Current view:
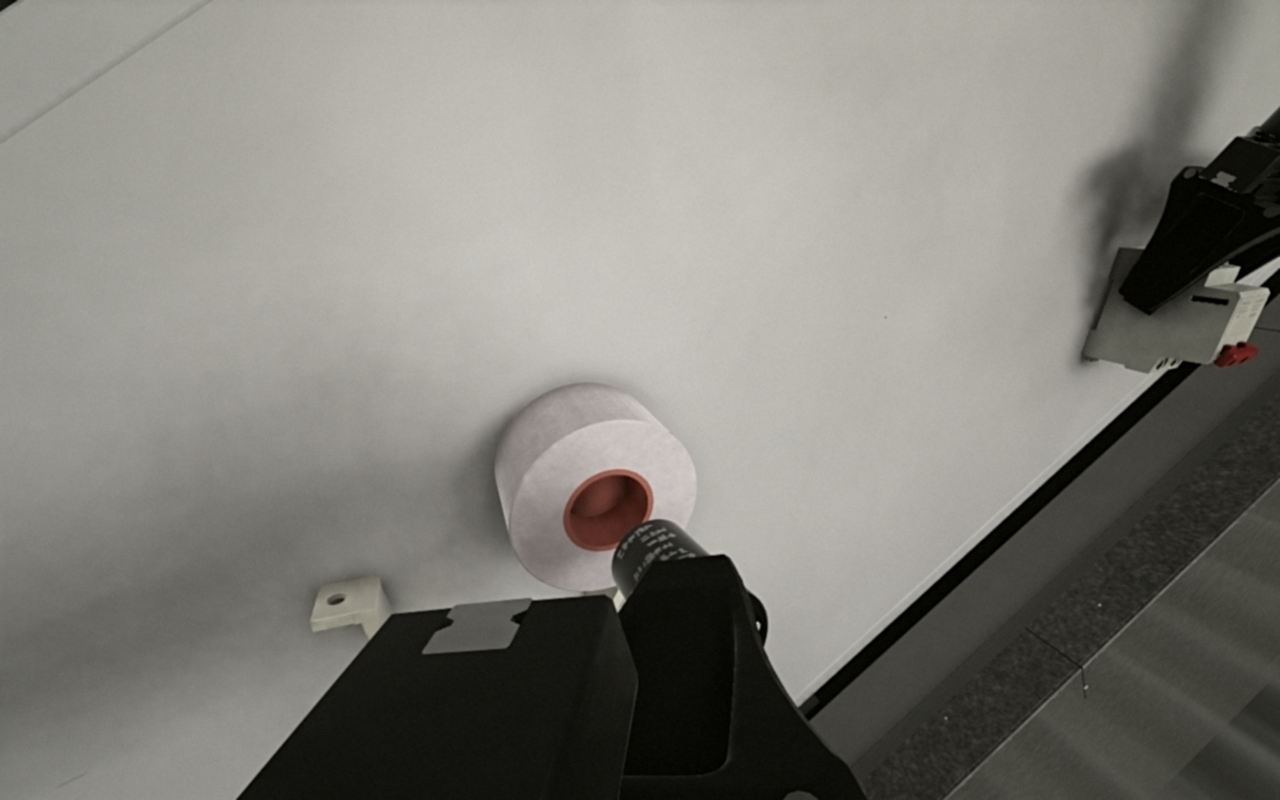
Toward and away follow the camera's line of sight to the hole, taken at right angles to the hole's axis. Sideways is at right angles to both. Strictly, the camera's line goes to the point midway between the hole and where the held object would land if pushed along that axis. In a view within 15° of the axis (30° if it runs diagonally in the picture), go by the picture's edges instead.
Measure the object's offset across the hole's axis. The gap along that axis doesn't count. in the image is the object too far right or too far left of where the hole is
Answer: too far right
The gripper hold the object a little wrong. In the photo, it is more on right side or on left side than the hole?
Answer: Right side
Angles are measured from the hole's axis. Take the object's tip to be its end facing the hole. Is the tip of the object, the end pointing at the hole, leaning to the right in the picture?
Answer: No
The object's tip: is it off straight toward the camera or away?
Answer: Away, by 8°.
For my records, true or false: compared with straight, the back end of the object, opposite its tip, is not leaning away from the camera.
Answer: True
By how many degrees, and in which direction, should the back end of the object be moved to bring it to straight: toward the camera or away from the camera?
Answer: 8°, away from the camera
